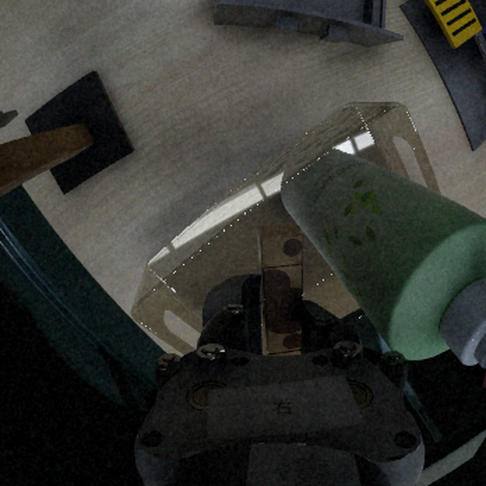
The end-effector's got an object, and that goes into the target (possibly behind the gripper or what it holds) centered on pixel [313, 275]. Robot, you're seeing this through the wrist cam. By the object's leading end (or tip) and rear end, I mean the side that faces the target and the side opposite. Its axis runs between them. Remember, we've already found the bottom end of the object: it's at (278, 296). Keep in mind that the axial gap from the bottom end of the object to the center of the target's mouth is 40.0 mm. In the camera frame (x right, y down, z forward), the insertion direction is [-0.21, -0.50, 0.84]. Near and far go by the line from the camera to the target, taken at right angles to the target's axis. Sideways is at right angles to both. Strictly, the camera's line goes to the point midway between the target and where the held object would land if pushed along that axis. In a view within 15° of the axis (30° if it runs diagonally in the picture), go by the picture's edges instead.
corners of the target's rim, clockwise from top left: (129, 313), (402, 102), (453, 243), (246, 392)
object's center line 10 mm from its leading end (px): (281, 306)
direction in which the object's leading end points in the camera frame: [-0.15, -0.50, 0.86]
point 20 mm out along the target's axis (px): (322, 290)
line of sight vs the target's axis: 38°
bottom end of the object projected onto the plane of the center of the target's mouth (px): (265, 264)
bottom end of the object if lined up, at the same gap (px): (333, 306)
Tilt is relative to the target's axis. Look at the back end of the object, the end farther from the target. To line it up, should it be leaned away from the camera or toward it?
Away
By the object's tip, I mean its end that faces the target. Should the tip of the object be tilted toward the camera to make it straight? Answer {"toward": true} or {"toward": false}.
{"toward": true}
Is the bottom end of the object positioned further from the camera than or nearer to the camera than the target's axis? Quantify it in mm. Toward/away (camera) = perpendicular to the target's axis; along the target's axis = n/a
29.9 mm nearer
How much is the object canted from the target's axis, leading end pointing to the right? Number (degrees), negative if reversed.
3
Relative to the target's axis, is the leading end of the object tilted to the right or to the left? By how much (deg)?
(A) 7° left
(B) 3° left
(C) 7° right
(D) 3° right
D
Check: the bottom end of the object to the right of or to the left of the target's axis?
left
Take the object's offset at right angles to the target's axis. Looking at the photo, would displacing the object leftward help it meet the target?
No
